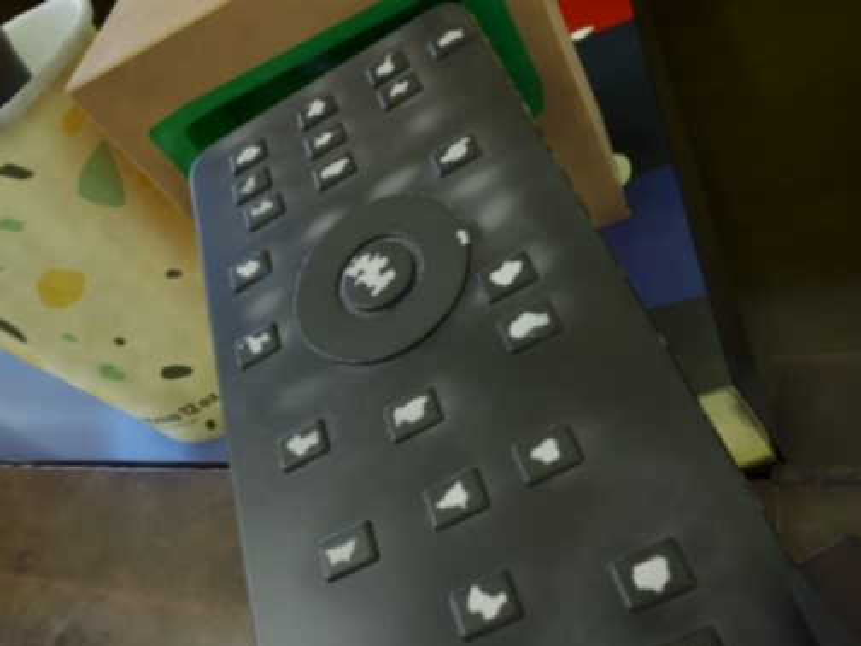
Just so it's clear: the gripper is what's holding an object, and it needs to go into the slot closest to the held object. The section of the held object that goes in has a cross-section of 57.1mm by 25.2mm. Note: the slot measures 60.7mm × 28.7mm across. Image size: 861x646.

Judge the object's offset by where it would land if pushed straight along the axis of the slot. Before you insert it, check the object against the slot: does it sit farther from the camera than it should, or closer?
Closer

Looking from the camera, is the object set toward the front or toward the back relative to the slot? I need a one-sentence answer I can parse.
It is set toward the front.

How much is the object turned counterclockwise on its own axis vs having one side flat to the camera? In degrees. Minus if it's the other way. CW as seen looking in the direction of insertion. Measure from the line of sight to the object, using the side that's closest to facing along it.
15

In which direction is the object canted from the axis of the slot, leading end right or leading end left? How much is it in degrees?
16° left

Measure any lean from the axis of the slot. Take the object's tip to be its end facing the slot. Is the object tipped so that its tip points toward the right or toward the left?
Its tip points toward the left.

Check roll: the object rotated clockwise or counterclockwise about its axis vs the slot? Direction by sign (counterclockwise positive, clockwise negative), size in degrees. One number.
-1

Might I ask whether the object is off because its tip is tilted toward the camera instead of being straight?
Yes

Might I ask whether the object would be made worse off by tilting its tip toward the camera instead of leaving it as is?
Yes
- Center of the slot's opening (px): (346, 121)
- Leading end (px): (348, 121)
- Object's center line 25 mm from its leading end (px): (380, 211)
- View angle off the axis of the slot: 33°
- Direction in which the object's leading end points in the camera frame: [-0.28, -0.77, 0.58]
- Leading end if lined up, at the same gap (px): (344, 141)
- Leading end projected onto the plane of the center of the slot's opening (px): (350, 101)
